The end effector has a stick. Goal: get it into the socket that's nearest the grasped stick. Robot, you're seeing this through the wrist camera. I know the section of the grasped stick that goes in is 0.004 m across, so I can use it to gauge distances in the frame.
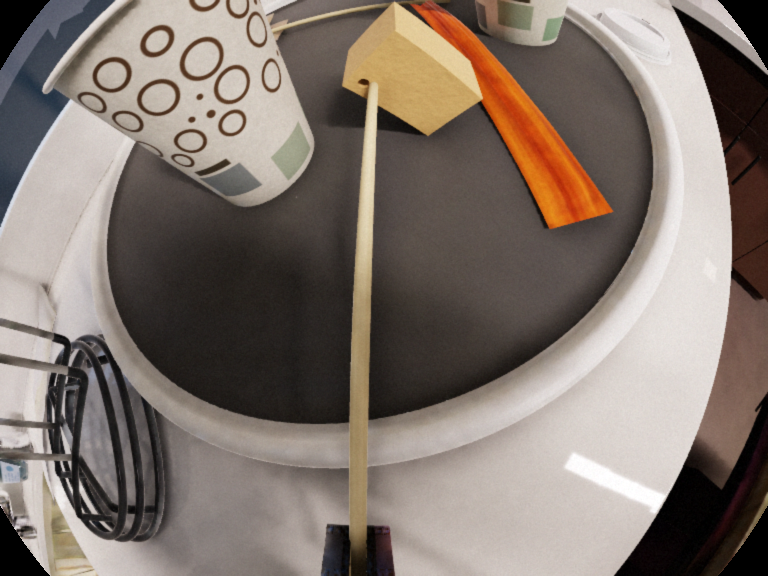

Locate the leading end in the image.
[373, 83]

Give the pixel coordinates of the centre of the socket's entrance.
[363, 83]

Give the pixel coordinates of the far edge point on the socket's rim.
[363, 87]

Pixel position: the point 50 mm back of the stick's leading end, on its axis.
[367, 181]

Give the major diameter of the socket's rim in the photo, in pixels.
12 px

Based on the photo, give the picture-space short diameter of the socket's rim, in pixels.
9 px

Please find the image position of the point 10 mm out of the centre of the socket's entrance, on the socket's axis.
[362, 97]

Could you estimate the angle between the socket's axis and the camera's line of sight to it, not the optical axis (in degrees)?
35°

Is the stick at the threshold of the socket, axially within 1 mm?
Yes

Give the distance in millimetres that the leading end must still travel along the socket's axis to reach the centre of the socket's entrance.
0 mm

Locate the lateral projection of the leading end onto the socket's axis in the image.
[363, 83]

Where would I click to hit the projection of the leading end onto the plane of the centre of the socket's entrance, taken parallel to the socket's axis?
[373, 83]

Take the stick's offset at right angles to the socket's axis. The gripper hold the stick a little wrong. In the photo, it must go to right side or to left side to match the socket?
Left side

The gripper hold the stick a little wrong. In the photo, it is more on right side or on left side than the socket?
Right side

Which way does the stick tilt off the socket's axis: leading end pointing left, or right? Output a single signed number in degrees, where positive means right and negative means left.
1

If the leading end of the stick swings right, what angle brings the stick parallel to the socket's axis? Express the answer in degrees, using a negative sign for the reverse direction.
-1

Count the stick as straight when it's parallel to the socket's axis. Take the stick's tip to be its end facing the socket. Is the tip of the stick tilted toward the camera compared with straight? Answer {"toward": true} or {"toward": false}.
{"toward": true}

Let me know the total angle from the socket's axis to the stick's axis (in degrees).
2°
